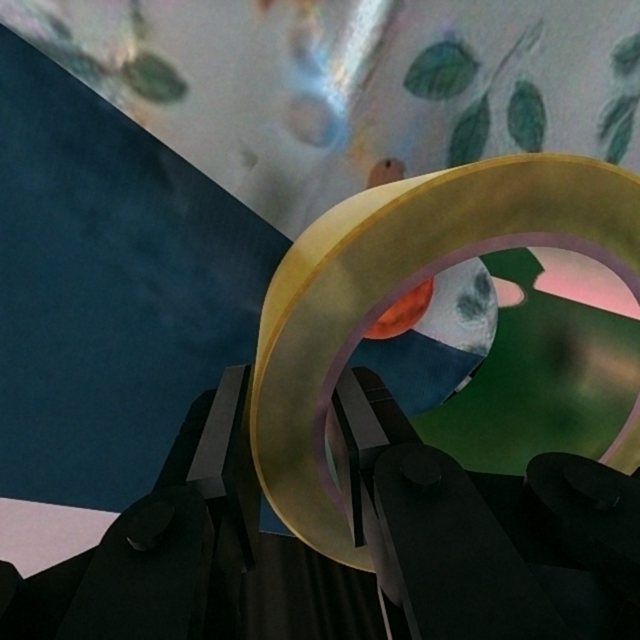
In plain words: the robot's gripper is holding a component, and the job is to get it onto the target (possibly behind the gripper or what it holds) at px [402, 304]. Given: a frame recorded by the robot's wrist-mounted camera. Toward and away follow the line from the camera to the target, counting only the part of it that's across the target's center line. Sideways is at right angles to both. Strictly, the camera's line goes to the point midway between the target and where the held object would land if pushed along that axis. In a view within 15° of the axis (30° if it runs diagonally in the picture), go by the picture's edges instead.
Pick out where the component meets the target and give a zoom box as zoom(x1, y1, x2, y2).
zoom(200, 160, 580, 540)
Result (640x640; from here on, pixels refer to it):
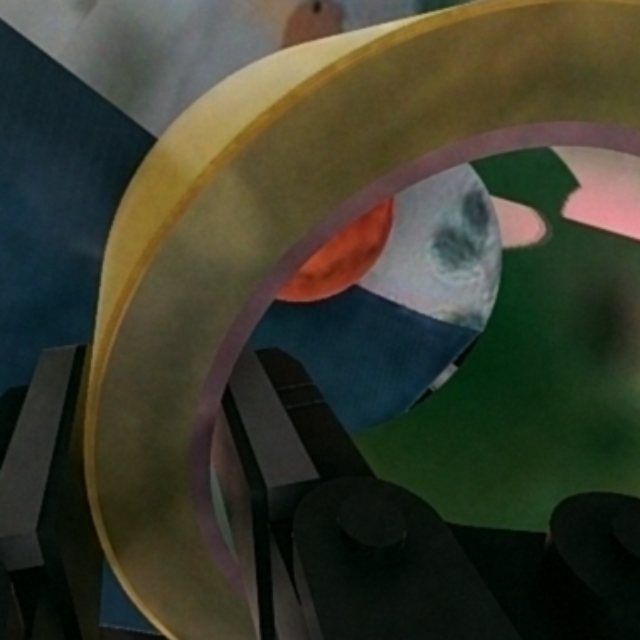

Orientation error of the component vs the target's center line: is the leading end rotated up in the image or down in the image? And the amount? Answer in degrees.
down, 1.1 degrees

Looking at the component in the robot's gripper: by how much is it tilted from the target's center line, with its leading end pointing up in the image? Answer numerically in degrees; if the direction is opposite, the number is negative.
-1.1

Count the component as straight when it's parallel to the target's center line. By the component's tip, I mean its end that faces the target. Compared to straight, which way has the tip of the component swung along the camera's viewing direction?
Away from the camera

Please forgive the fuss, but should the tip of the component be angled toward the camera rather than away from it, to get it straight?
Yes

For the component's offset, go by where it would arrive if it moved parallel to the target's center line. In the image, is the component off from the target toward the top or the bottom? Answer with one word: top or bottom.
bottom

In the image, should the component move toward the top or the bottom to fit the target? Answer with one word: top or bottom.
top
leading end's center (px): x=343, y=296
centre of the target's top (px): x=340, y=243
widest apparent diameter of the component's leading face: 492 px
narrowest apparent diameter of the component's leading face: 419 px
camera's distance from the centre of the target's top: 11.8 cm
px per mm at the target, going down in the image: 4.5
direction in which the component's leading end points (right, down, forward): [-0.15, -0.34, 0.93]
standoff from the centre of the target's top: 8.8 mm
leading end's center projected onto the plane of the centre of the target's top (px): x=325, y=278
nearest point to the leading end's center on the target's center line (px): x=360, y=260
